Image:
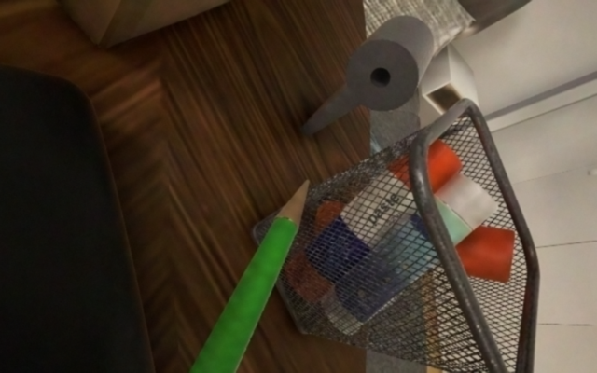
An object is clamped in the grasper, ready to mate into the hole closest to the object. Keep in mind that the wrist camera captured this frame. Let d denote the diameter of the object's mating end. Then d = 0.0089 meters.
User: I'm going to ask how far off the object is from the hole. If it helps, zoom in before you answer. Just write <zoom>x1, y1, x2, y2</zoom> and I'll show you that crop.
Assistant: <zoom>170, 30, 400, 260</zoom>
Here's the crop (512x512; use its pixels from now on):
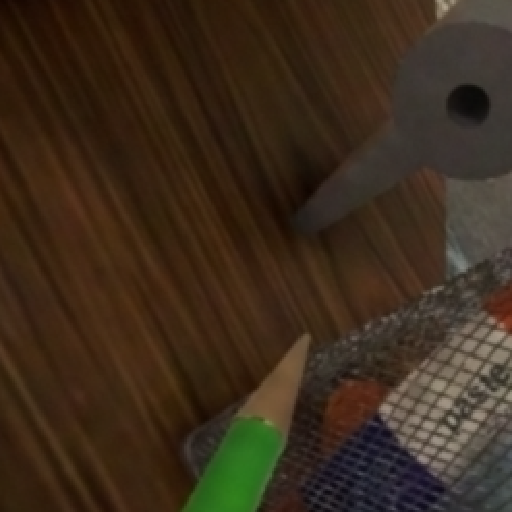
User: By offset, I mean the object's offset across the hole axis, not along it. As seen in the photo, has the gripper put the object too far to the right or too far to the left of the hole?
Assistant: It has put it too far to the left.
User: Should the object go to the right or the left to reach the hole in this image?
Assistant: The right
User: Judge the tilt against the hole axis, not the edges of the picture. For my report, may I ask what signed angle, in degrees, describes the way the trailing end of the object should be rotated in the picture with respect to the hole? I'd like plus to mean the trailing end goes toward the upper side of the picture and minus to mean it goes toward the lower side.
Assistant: -2°
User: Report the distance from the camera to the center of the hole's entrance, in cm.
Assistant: 20.0 cm
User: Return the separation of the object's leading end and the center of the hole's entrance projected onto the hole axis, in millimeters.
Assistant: 95.7 mm
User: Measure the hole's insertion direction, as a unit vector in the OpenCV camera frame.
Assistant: [0.44, -0.59, 0.67]
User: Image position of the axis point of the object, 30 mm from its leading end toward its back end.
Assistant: [244, 461]
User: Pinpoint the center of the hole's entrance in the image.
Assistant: [467, 106]
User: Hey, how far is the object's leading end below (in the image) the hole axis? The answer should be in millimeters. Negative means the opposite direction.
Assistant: 4.7
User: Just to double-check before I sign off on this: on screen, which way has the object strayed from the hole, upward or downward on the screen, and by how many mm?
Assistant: Downward, 4.7 mm
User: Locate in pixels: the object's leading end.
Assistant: [306, 335]
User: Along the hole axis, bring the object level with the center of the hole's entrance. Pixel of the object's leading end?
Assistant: [460, 123]
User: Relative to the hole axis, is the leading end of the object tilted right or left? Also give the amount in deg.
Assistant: Left, 8°
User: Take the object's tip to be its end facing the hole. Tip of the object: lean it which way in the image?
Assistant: Right
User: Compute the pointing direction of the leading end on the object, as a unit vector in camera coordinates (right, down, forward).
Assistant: [0.32, -0.61, 0.73]
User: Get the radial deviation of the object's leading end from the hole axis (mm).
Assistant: 4.8 mm
